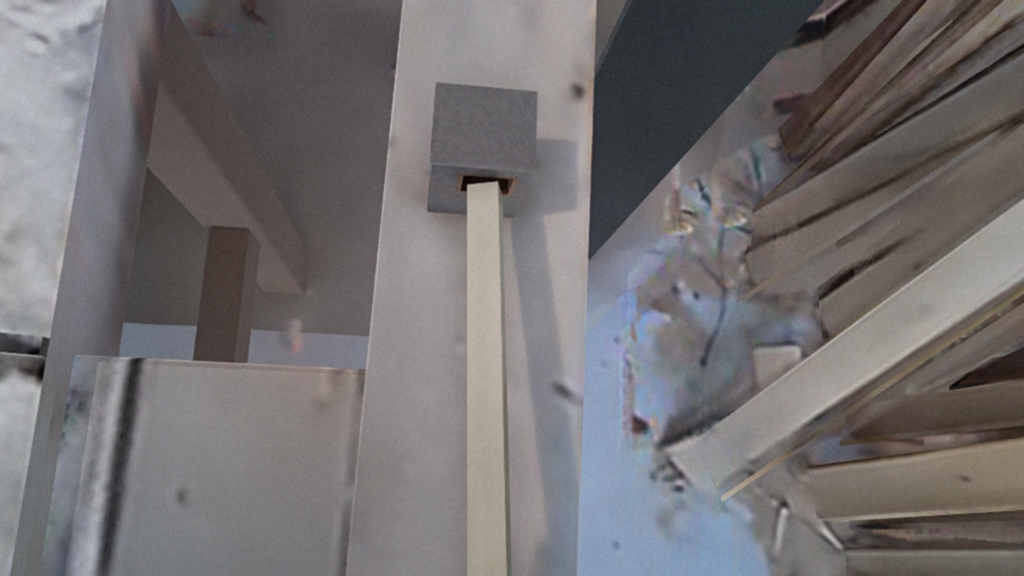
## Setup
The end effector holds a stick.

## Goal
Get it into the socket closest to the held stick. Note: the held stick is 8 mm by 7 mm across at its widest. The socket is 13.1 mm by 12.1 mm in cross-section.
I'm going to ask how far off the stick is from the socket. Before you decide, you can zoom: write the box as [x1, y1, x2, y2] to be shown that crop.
[410, 120, 620, 330]
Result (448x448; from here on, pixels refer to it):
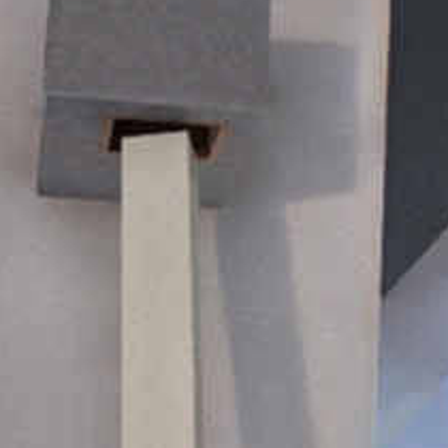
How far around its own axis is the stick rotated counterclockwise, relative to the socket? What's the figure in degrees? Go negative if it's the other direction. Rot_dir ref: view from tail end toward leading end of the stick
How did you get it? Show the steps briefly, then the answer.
Across its leading end, its midline runs from (127, 153) to (192, 147)
Matched to the socket, that would run from (127, 148) to (192, 152)
So it's rolled about 16° counterclockwise
=> +16
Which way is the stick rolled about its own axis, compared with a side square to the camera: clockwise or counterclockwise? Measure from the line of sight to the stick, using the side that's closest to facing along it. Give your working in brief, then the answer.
Across its leading end, its midline runs from (127, 153) to (192, 147)
Square to the camera, that would run from (127, 150) to (192, 150)
So it's rolled about 10° counterclockwise
=> Counterclockwise
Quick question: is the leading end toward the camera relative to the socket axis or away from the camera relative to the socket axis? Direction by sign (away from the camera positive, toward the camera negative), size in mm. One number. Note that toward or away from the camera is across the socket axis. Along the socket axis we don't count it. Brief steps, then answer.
Leading end at (159, 150), socket at (162, 139)
Gap along the axis ≈ 3.3 mm
Pushed straight in, it lands at (161, 124)
Its miss has a component of 14.5 px toward the camera
Scale that way ≈ 2.82 px/mm
Offset = 14.5 / 2.82 = 5.1 mm
=> -5.1
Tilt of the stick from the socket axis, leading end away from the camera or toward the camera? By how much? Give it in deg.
Away, 14°
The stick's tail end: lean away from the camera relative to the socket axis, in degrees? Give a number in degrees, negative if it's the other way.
-14
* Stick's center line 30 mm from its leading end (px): (162, 372)
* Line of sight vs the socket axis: 70°
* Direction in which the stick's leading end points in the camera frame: [-0.03, -0.90, 0.44]
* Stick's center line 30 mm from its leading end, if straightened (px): (149, 392)
